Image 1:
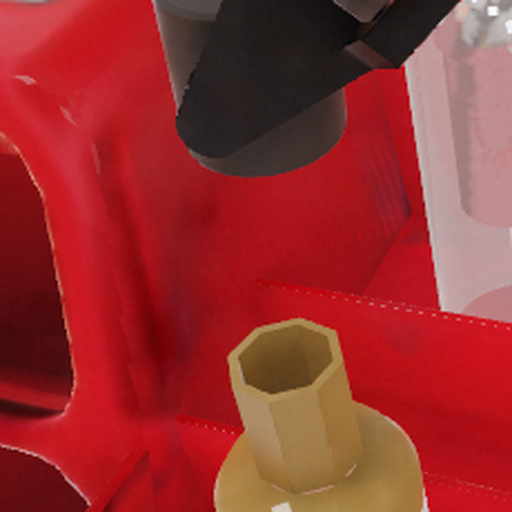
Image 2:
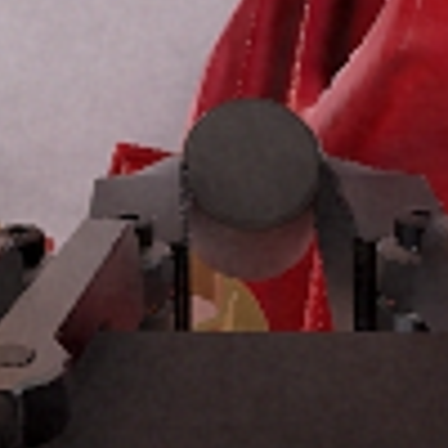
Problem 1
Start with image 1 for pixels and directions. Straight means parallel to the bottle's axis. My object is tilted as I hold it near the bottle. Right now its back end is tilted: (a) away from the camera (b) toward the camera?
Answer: b
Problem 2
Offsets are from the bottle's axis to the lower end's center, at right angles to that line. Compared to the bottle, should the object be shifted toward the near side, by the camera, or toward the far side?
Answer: Toward the near side, 8.5 mm.
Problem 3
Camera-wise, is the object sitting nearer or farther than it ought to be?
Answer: farther
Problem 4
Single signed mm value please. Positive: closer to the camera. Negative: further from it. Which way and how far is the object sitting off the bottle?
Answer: -8.5
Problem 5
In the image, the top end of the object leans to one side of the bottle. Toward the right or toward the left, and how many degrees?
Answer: Toward the right, 3°
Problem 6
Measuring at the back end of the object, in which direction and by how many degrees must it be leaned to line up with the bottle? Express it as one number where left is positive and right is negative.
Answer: +3°
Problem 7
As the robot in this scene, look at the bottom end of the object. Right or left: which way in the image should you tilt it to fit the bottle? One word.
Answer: right
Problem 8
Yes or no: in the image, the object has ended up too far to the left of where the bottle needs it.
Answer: No
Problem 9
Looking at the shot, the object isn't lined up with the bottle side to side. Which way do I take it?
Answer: Left
